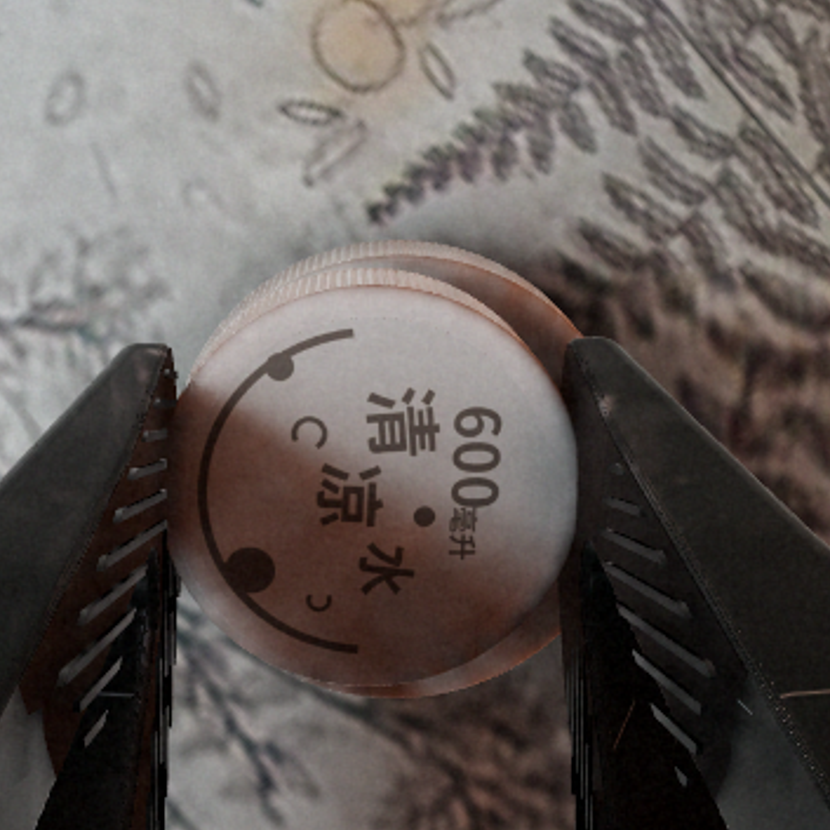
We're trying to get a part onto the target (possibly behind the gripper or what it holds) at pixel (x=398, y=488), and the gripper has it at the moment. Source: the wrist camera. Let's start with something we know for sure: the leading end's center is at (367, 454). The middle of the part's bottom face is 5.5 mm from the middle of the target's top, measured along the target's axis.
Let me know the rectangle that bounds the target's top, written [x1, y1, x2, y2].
[161, 257, 634, 702]

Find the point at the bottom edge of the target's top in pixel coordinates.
(396, 704)

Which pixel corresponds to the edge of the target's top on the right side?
(635, 479)

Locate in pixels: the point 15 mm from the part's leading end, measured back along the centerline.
(371, 493)

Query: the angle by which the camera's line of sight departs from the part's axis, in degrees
10°

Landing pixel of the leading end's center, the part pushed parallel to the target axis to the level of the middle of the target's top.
(366, 440)

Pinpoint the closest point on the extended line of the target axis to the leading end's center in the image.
(401, 504)

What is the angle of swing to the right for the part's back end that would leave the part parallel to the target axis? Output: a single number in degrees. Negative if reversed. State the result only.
-1

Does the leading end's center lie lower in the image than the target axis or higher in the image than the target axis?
Higher

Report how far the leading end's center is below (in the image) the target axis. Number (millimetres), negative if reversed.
-4.1

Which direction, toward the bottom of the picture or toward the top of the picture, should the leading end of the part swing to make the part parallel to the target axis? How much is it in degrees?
Up, 2°

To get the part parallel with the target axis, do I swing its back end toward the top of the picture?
No
